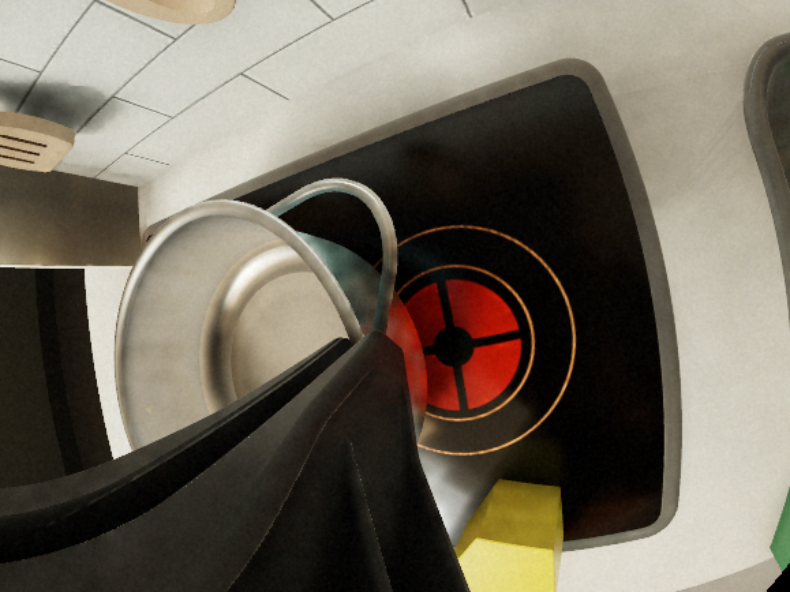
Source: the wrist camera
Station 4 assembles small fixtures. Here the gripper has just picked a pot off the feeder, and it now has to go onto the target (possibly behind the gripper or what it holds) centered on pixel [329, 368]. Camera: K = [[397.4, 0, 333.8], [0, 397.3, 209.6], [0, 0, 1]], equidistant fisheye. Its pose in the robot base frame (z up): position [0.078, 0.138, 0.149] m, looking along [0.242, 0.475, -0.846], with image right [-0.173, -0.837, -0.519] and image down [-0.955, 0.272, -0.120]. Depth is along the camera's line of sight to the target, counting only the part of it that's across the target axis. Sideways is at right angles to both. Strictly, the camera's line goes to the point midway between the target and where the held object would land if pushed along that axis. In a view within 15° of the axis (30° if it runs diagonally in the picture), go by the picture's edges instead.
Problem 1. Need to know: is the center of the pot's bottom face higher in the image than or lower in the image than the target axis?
higher

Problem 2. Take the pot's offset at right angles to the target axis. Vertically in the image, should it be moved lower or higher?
Lower

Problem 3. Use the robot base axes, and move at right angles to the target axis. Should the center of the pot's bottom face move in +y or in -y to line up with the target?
-y

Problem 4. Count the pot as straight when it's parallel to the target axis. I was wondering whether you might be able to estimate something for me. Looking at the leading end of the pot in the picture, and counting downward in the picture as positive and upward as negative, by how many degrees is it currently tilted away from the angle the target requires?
+4°

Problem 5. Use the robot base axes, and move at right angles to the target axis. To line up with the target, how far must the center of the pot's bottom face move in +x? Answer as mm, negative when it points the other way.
-1.5

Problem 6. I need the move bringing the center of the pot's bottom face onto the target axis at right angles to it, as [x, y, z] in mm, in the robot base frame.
[-1.5, -1.8, 0.0]

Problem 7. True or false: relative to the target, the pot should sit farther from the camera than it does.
False

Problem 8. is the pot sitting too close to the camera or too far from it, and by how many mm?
too far from the camera, 1.3 mm

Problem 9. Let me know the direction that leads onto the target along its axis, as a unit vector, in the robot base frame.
[0.00, 0.00, -1.00]

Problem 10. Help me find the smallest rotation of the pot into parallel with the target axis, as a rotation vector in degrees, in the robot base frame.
[1, -4, 0]

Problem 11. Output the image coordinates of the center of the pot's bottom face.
(302, 374)

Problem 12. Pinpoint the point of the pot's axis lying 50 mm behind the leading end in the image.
(205, 394)

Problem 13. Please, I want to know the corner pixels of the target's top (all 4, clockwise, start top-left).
(145, 236), (580, 67), (660, 524), (189, 497)

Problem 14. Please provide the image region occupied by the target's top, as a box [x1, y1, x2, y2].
[145, 67, 660, 524]

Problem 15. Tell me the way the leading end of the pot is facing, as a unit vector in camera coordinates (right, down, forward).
[0.54, 0.18, 0.82]

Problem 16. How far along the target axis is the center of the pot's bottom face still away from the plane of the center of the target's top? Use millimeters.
17.3 mm

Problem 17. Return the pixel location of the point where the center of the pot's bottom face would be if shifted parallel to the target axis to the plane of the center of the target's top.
(325, 365)
